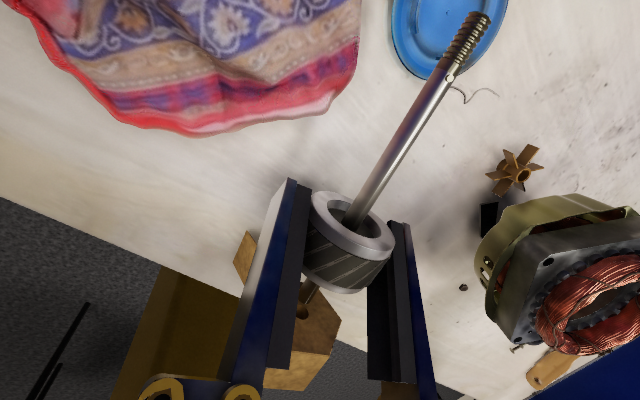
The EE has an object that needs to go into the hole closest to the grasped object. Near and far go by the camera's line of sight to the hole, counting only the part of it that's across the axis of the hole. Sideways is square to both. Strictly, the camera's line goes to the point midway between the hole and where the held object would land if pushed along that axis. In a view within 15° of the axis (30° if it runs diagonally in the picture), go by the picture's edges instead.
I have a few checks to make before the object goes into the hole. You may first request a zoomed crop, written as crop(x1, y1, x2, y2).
crop(260, 230, 360, 330)
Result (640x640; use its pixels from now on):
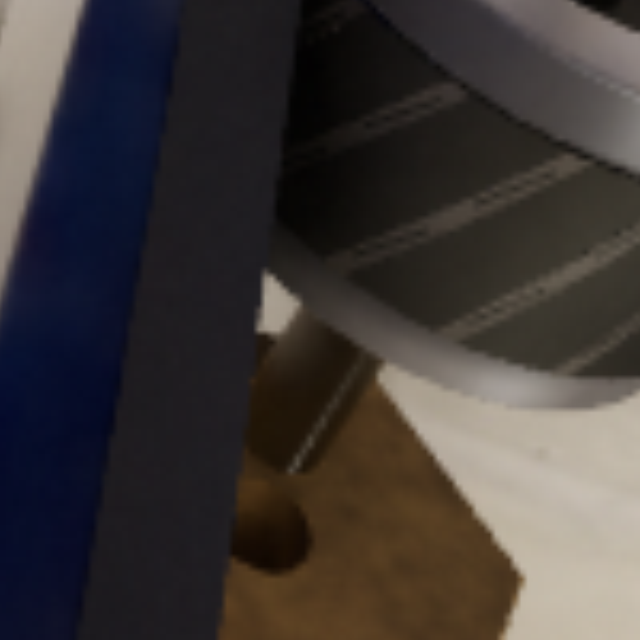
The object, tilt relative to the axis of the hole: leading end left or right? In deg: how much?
0 deg
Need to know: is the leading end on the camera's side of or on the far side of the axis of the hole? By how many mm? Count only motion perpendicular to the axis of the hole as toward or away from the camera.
far side, 5.9 mm
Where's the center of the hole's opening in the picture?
[260, 524]
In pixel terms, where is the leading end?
[277, 437]
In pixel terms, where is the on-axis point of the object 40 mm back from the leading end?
[506, 73]
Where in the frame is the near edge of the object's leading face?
[257, 467]
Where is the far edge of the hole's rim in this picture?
[281, 489]
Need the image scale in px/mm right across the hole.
12.7
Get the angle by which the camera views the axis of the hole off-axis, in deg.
46 deg
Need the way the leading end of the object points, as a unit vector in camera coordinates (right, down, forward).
[-0.45, 0.81, 0.38]
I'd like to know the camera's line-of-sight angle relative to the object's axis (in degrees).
49 deg
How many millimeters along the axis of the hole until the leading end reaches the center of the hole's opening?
2.9 mm
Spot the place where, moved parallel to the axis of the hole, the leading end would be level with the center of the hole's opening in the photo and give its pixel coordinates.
[262, 460]
